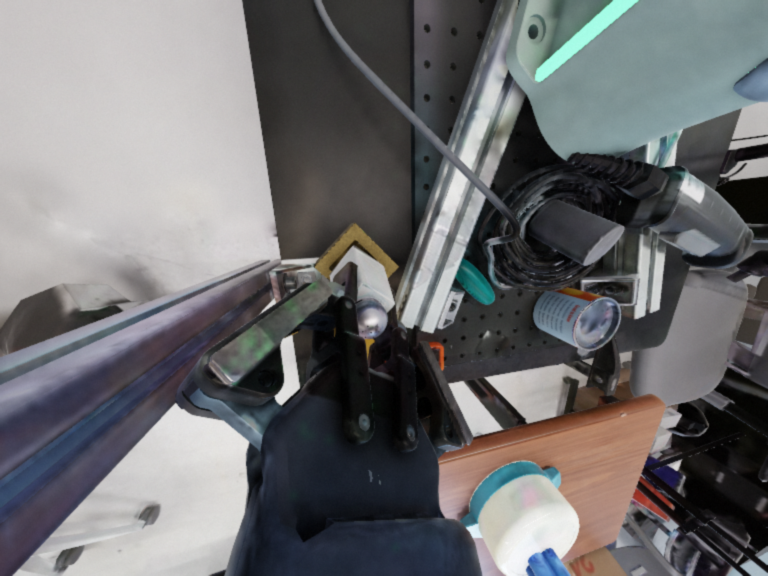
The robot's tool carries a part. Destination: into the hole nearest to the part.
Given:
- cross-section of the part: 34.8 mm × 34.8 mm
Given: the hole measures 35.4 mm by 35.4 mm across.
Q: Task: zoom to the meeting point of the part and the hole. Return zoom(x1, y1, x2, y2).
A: zoom(290, 210, 460, 380)
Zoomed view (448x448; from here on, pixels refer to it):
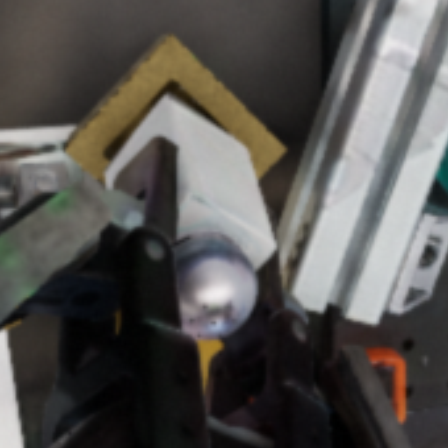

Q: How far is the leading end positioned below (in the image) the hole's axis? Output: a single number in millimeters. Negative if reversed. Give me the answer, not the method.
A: 1

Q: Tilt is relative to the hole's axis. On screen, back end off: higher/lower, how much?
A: Lower, 16°

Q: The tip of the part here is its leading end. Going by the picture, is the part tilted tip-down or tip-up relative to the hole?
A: tip-up

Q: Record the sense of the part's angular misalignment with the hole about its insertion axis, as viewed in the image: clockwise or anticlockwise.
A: anticlockwise

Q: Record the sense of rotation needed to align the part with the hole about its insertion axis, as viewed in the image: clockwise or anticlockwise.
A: clockwise

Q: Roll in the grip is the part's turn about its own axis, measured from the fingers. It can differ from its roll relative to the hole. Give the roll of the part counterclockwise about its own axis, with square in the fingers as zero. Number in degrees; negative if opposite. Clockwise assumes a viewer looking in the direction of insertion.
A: 1

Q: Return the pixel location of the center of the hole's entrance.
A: [175, 151]

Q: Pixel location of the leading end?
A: [177, 158]

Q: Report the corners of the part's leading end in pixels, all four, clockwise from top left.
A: [167, 88], [249, 148], [185, 220], [101, 169]

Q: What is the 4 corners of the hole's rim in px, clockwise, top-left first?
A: [172, 76], [246, 148], [177, 220], [100, 154]

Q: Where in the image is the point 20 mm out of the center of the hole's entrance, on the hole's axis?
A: [181, 162]

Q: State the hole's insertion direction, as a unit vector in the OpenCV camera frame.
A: [-0.21, -0.26, 0.94]

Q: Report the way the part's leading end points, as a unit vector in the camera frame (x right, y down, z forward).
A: [-0.20, -0.52, 0.83]

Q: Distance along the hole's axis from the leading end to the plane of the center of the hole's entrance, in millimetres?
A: Hard to tell from nearly end-on: about 0 to 12 mm. A look from the side would settle it.

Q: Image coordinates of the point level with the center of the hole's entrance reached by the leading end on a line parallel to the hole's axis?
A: [174, 154]

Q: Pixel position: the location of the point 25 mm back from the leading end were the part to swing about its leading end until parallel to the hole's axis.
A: [185, 174]
